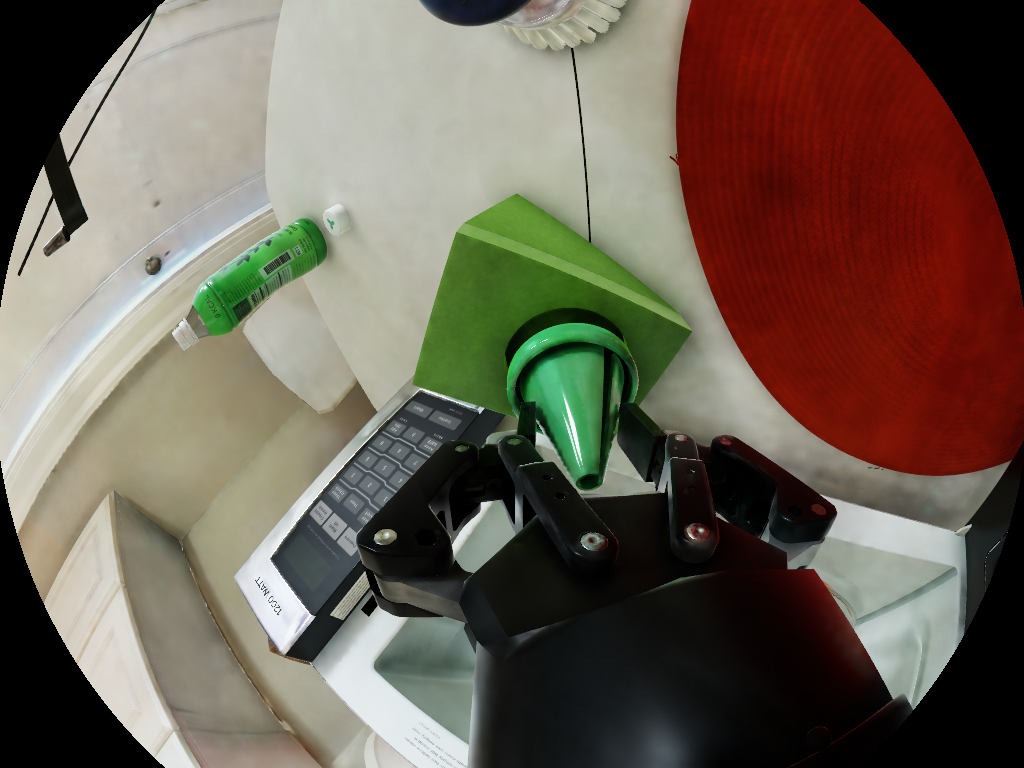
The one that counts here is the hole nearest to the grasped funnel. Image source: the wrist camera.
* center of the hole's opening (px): [567, 365]
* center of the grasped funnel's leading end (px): [571, 380]
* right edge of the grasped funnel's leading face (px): [634, 370]
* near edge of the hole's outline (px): [557, 308]
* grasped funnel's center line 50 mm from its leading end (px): [583, 448]
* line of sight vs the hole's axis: 35°
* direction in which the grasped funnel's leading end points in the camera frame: [0.02, -0.59, 0.80]
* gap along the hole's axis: 10.6 mm
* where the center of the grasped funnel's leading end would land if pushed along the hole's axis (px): [570, 369]
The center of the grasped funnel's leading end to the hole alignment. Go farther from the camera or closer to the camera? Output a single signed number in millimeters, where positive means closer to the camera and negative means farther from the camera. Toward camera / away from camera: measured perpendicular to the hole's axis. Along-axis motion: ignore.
3.1
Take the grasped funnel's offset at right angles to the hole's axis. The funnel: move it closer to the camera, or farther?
Closer
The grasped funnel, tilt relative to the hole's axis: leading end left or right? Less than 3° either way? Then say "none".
none
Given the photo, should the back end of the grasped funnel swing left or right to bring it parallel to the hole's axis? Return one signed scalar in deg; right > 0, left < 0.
-1
